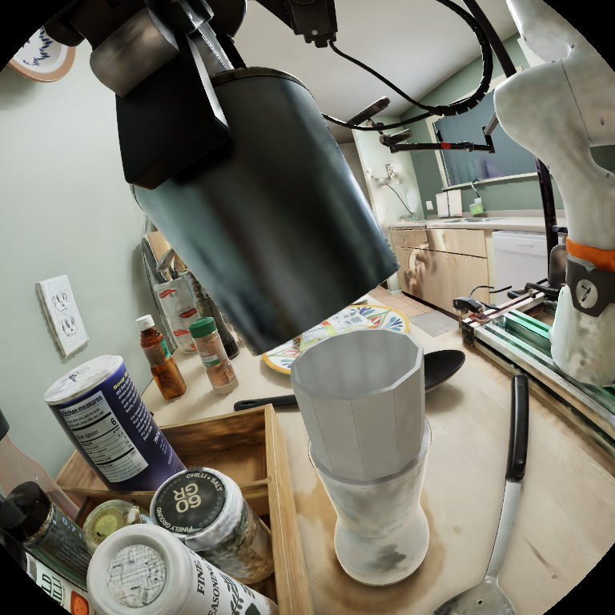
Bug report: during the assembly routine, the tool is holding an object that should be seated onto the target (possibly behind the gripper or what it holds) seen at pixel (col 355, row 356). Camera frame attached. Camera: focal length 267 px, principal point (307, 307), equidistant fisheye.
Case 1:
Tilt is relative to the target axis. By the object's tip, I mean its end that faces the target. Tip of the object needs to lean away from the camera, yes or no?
Yes
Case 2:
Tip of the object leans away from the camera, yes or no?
No
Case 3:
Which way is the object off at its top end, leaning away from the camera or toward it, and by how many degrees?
Away from the camera, 13°
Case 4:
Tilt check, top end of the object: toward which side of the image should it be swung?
Right
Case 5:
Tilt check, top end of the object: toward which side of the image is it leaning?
Left
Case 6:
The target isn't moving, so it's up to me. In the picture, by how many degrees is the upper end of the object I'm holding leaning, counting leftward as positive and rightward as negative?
19°
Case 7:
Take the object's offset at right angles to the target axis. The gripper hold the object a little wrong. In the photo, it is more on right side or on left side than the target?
Left side
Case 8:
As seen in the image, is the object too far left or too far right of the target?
Too far left
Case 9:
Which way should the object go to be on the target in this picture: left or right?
right
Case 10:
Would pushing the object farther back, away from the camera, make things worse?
No
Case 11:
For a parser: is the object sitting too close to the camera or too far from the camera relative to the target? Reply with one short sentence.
It is too close to the camera.
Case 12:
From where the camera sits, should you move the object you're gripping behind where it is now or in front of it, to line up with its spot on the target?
Behind
